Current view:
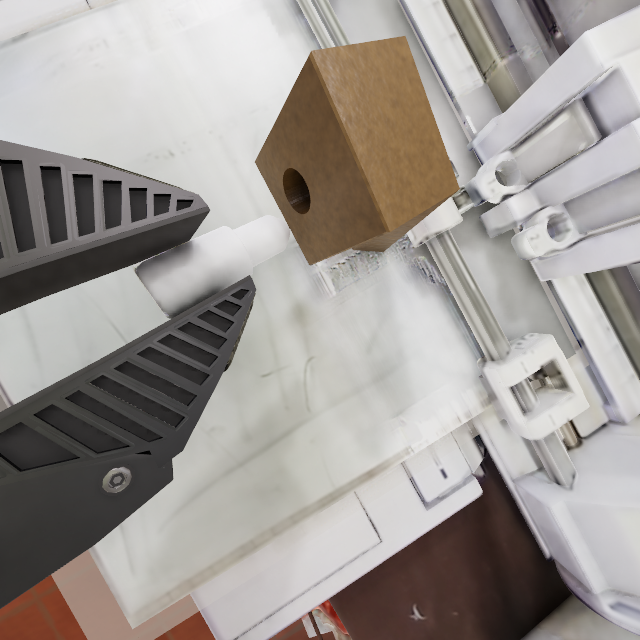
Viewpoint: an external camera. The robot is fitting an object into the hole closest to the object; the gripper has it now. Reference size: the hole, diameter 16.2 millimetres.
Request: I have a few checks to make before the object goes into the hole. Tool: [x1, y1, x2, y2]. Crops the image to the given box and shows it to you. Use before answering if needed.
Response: [130, 150, 350, 370]
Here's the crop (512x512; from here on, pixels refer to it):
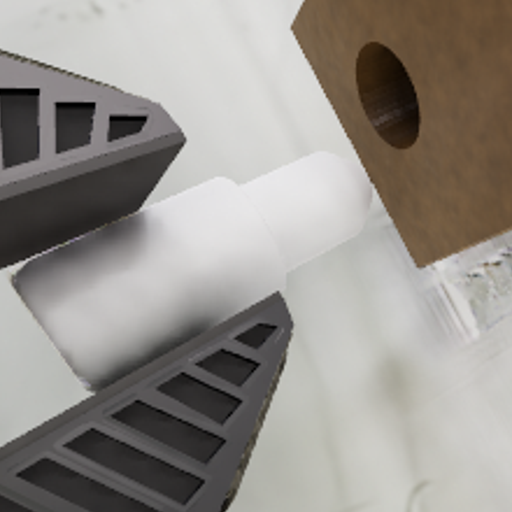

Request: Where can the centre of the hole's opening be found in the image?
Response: [386, 98]

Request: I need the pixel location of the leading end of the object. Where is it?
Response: [362, 182]

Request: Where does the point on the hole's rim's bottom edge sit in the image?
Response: [407, 148]

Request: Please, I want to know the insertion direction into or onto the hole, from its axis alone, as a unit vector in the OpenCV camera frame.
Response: [0.75, -0.52, 0.41]

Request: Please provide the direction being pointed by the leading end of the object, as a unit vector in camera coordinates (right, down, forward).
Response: [0.73, -0.53, 0.43]

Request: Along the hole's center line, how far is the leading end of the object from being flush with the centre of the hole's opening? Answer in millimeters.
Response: 8.2 mm

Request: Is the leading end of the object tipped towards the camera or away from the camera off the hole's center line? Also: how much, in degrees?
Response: 1° away

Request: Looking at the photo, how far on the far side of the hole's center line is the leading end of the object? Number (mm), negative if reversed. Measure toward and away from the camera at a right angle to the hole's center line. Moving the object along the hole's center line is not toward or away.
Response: 3.9
